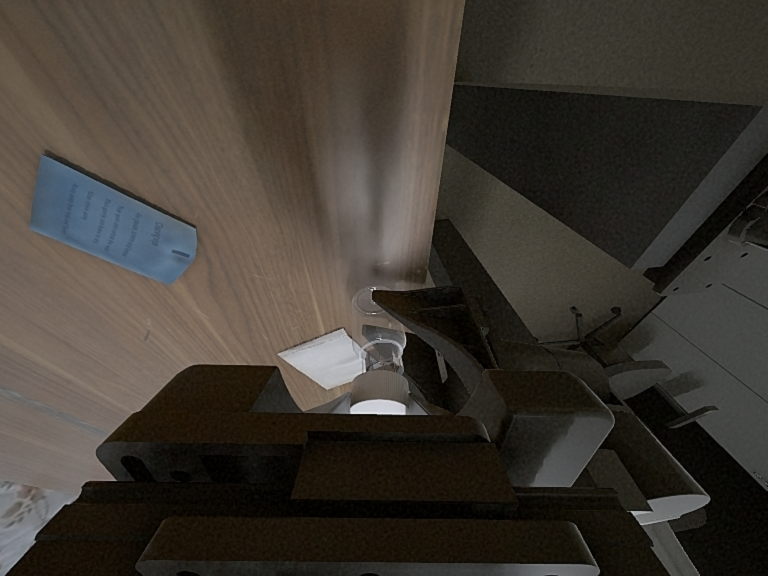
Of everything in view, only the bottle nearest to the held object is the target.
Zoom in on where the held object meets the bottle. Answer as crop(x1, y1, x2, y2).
crop(330, 310, 450, 430)
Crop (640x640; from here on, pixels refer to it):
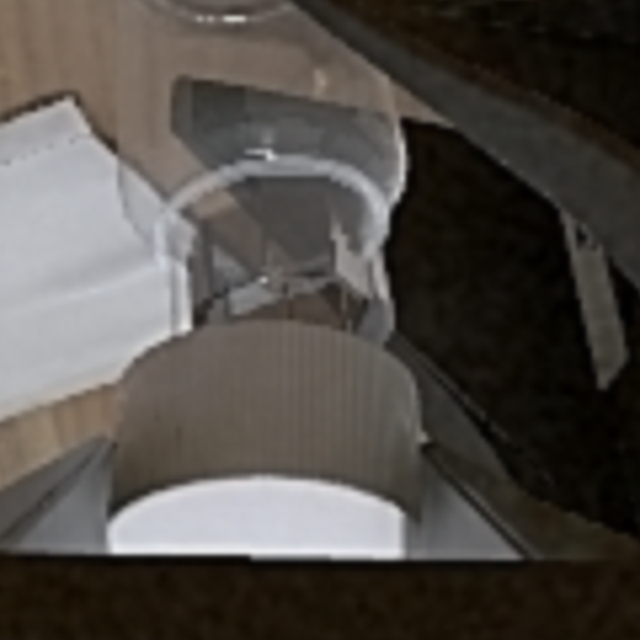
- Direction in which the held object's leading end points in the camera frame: [0.01, -0.66, 0.75]
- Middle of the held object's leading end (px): (267, 397)
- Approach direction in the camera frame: [-0.11, -0.66, 0.75]
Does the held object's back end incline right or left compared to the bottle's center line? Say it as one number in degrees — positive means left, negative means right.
+6.8
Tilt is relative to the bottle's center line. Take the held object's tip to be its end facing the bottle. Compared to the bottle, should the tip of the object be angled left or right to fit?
Left.
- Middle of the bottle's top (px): (281, 318)
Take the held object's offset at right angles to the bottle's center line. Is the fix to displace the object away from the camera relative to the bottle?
Yes
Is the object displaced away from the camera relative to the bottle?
No
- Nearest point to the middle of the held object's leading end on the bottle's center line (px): (298, 457)
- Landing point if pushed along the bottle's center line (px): (252, 254)
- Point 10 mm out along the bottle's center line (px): (289, 383)
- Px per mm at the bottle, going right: 6.9
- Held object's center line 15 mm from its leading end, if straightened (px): (280, 522)
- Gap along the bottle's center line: 20.4 mm
